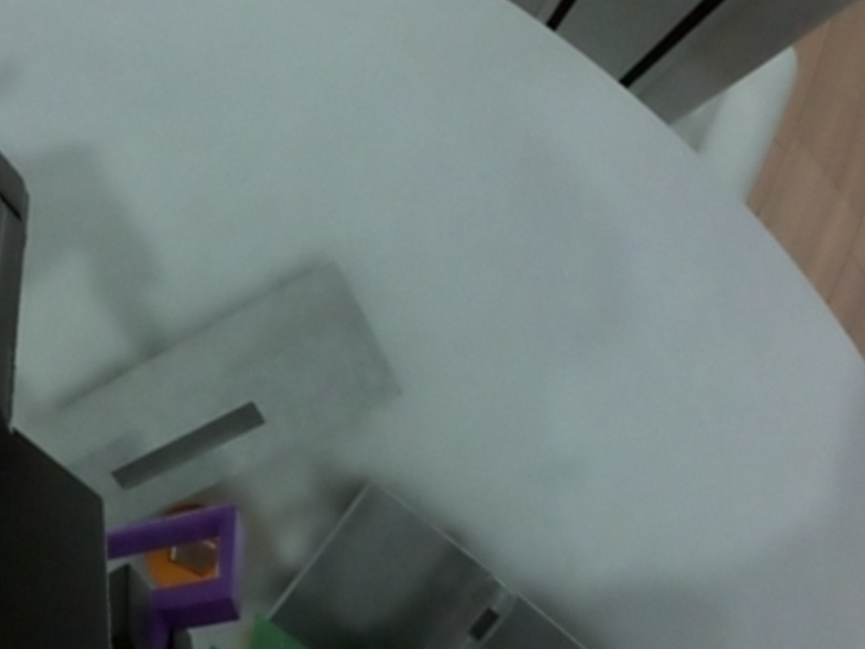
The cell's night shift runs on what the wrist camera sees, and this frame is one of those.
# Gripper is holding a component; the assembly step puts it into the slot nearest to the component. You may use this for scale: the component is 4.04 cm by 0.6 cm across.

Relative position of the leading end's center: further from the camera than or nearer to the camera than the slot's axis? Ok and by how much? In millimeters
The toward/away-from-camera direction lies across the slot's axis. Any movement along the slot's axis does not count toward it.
1.1 mm nearer

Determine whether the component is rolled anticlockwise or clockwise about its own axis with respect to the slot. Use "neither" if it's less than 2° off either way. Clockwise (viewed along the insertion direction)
Clockwise

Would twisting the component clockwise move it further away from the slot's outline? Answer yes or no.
Yes

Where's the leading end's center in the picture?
[144, 529]

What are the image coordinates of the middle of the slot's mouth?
[185, 448]

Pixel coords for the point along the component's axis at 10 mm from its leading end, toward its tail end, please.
[136, 562]

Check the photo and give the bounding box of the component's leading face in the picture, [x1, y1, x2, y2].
[52, 498, 242, 556]

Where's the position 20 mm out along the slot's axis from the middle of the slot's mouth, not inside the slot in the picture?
[179, 495]

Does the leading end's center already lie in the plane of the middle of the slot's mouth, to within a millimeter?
No

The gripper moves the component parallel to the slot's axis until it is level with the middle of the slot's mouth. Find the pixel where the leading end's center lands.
[160, 440]
